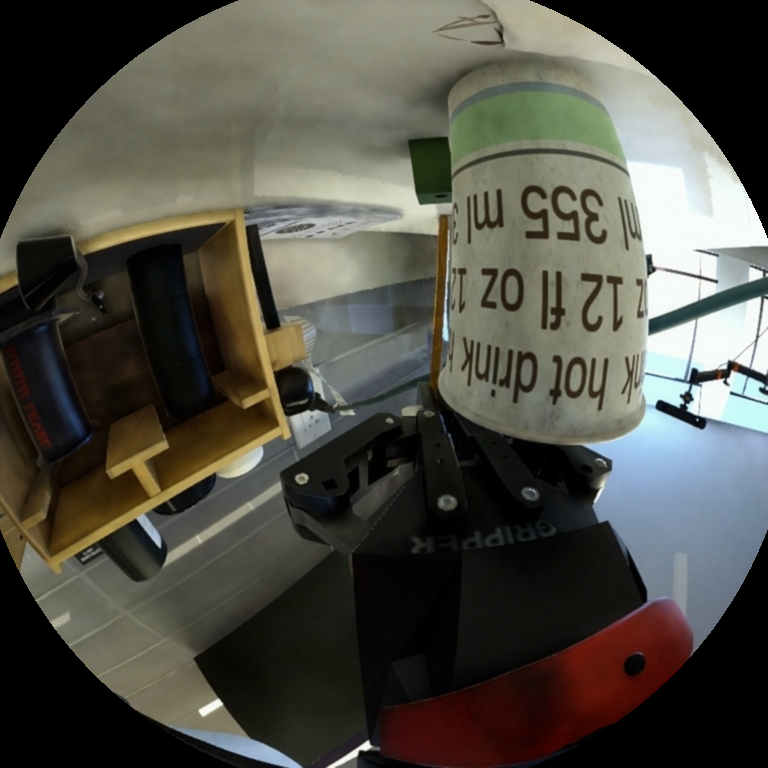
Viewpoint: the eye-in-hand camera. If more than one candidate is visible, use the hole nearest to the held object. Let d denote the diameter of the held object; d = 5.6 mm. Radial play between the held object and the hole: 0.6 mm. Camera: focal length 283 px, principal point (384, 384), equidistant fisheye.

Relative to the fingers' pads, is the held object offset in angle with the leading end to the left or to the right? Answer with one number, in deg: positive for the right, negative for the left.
0

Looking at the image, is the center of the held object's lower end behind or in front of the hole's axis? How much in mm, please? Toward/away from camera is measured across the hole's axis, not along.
Can't tell exactly from this view: probably between 3.0 mm in front and 8.0 mm behind. I'd look again from closer, or from another side.

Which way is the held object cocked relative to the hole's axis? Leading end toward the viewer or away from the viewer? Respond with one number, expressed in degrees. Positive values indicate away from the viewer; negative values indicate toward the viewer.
+4

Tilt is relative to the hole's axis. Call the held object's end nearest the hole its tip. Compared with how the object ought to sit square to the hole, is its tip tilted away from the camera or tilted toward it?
Away from the camera

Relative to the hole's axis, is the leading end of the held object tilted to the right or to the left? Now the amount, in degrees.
7 degrees right

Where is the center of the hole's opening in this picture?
(440, 196)

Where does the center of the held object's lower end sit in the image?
(444, 214)

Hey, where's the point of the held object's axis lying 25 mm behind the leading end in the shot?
(442, 260)

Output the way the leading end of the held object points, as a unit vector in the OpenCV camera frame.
[0.02, -0.93, -0.37]

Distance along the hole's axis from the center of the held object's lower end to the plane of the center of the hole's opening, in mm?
9.9 mm

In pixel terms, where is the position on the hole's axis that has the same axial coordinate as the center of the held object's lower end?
(443, 214)

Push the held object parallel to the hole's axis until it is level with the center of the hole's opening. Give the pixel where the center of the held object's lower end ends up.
(441, 196)
